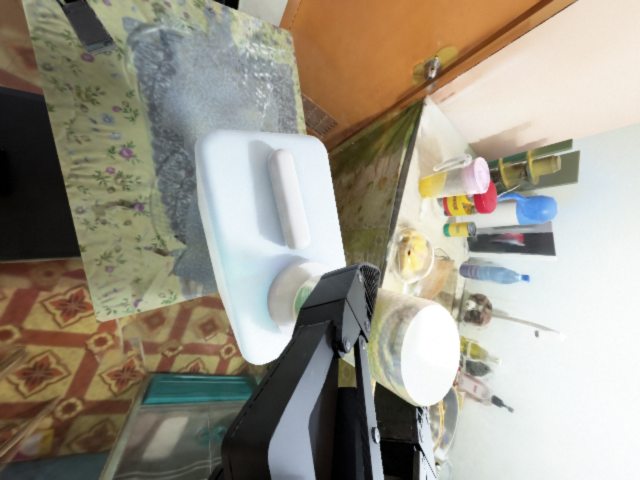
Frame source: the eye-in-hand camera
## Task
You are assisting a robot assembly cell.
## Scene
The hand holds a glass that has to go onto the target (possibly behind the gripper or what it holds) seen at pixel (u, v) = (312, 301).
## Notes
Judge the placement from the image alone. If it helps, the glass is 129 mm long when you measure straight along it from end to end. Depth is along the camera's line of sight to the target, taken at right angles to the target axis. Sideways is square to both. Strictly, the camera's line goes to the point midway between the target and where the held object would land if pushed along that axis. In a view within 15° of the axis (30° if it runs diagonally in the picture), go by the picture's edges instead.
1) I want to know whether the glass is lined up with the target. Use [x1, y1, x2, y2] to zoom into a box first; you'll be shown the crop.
[270, 170, 550, 450]
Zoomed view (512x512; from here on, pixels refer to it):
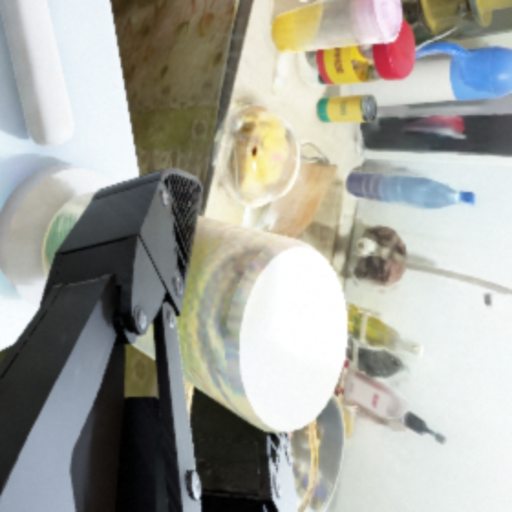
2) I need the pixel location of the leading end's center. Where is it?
[94, 248]
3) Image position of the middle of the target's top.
[76, 240]
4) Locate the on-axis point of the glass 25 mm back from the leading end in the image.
[116, 257]
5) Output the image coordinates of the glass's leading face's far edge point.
[135, 269]
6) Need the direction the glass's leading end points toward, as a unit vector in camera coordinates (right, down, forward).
[-0.47, 0.08, 0.88]
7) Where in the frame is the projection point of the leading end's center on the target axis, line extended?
[96, 251]
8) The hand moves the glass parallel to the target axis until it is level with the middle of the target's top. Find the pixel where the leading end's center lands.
[74, 237]
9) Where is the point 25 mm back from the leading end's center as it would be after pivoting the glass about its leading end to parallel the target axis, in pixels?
[118, 260]
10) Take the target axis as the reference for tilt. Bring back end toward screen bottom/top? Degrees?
Toward screen bottom, 2°
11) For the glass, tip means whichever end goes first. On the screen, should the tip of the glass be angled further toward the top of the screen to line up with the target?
Yes
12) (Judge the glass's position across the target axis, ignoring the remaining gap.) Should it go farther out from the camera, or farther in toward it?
Farther out from the camera, 2 mm.
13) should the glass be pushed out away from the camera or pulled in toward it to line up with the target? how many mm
pushed out away from the camera, 2 mm
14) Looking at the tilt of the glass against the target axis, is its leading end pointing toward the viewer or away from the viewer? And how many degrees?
5 degrees away
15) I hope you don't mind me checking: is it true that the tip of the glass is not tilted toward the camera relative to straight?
Yes
